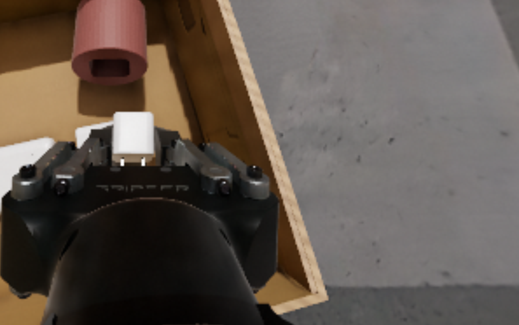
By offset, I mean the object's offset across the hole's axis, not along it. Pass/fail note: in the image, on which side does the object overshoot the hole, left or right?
Right
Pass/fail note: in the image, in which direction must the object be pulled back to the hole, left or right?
Left
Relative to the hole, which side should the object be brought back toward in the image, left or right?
Left
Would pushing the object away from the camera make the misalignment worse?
Yes
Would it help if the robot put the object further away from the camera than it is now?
No
